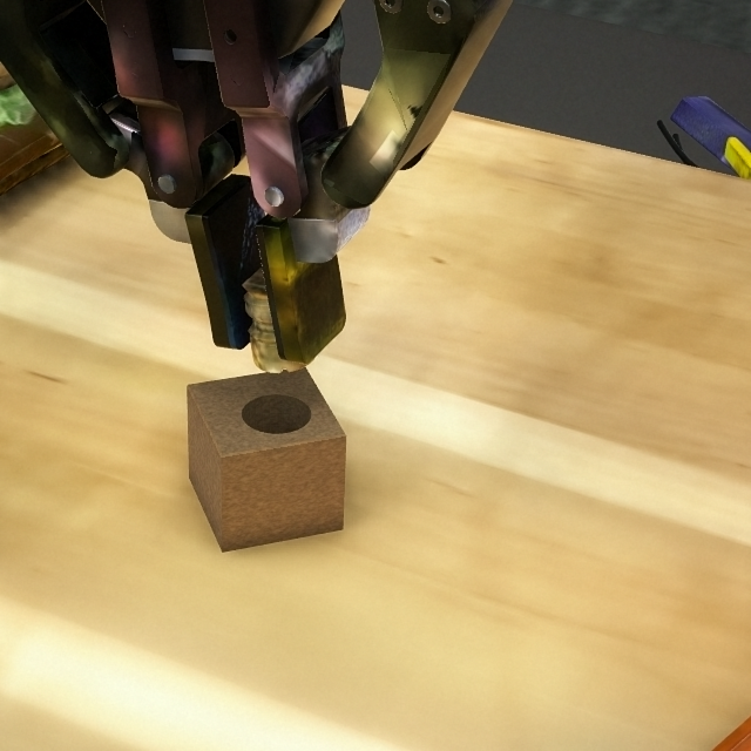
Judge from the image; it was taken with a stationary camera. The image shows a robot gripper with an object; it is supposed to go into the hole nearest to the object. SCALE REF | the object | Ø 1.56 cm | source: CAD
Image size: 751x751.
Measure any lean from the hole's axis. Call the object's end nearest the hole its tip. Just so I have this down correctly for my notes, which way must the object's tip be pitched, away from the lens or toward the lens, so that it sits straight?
Away
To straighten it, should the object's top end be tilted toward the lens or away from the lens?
Toward the lens, 3 degrees.
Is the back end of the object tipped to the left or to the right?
left
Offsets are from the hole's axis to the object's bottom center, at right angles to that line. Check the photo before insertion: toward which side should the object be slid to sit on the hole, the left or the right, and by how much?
The left, 2.2 mm
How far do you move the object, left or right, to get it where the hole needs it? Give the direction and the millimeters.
2.2 mm left
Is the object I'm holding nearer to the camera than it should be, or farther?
It's farther than it should be.
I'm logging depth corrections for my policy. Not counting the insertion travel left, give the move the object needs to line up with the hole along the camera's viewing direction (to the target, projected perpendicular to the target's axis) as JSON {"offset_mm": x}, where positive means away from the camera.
{"offset_mm": -4.6}
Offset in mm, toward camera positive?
-4.6 mm
